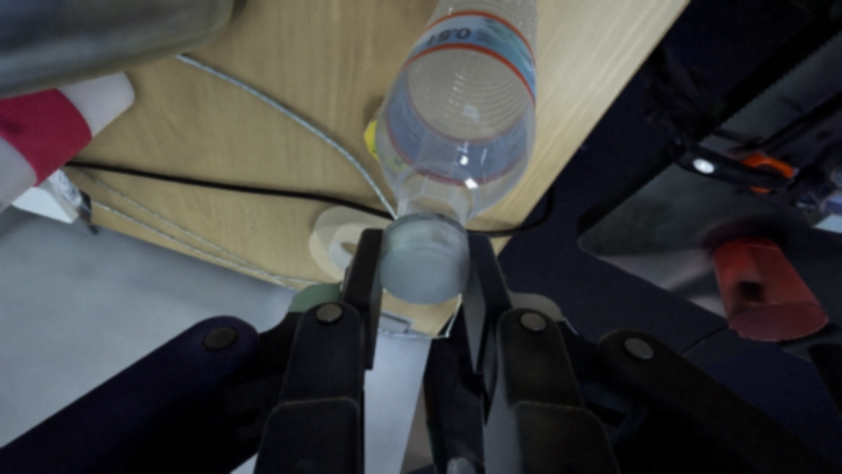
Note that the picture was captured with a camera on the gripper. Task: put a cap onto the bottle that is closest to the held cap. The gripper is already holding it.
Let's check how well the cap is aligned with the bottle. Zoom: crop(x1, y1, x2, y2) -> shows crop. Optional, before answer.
crop(320, 140, 480, 300)
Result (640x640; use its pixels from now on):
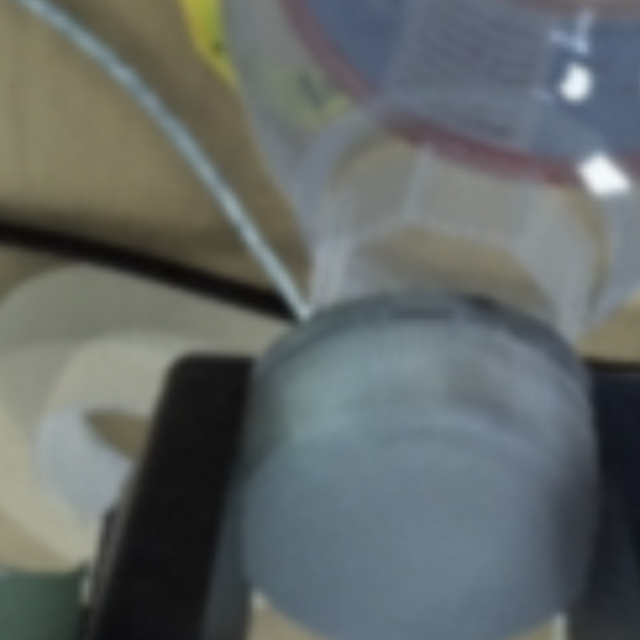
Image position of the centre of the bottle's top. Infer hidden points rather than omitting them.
(440, 321)
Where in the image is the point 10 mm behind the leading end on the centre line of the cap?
(420, 524)
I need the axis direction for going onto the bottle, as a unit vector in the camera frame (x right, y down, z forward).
[0.22, -0.74, 0.64]
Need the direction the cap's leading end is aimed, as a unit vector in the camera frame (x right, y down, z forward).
[0.00, -0.67, 0.74]
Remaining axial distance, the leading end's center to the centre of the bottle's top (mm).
8.9 mm
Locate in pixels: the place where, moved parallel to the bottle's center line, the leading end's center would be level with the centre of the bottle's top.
(441, 349)
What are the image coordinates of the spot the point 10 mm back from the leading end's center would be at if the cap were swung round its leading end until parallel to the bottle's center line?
(390, 532)
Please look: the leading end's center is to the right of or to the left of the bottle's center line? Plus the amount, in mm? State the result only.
right, 0.7 mm
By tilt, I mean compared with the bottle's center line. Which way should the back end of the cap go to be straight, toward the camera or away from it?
Away from the camera, by 9°.
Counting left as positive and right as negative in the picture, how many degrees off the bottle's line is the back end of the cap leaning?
-11°
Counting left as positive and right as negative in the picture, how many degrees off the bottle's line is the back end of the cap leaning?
-11°
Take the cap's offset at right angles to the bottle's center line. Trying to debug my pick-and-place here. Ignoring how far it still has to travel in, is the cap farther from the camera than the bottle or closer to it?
Farther
